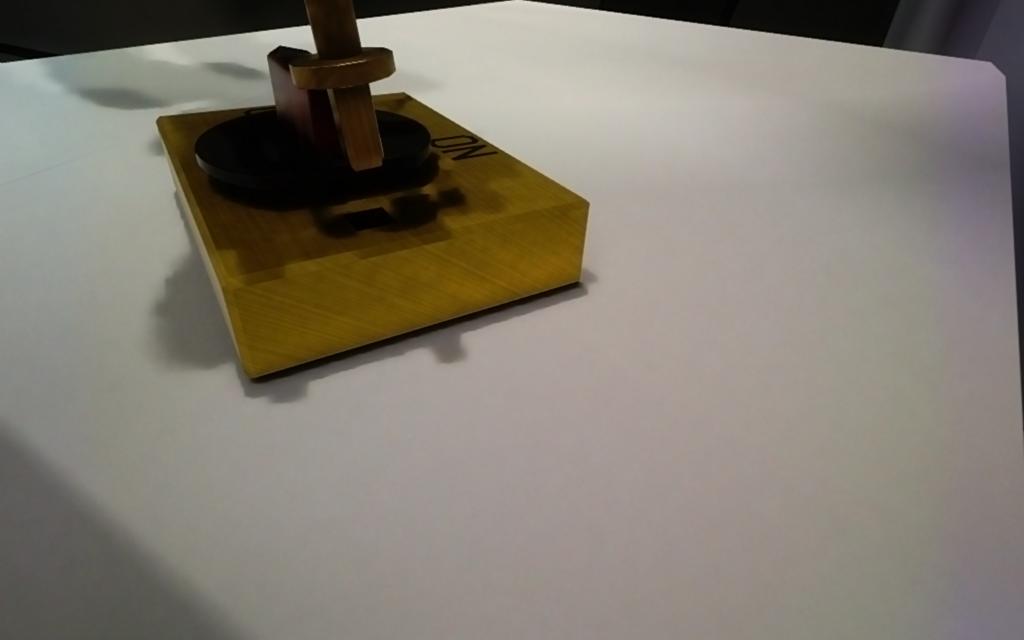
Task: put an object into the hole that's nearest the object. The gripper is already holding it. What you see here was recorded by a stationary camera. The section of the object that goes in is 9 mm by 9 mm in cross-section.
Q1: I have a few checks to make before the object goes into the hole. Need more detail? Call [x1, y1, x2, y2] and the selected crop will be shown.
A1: [190, 30, 470, 310]
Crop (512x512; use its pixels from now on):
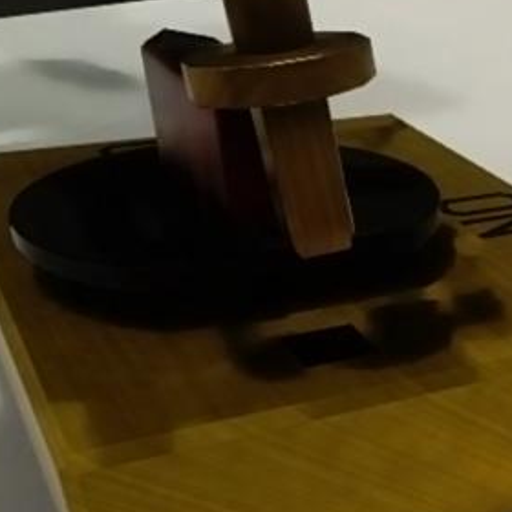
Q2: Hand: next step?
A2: Tilt the object's upper end 7 degrees to the right and 3 degrees nearer to the camera, pivoting on its leading end. Roll it 6 degrees anticlockwise, as seen from its upper end. Then push it straight in.
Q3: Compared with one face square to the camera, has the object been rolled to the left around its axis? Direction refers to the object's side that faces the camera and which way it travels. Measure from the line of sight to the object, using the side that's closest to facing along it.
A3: no
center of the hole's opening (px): (328, 345)
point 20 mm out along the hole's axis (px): (315, 216)
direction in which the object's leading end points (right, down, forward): [0.08, 0.83, 0.55]
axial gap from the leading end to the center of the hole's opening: 15.4 mm
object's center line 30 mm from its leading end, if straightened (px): (298, 22)
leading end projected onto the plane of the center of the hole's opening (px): (330, 345)
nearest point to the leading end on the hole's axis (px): (318, 247)
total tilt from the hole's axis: 7 degrees
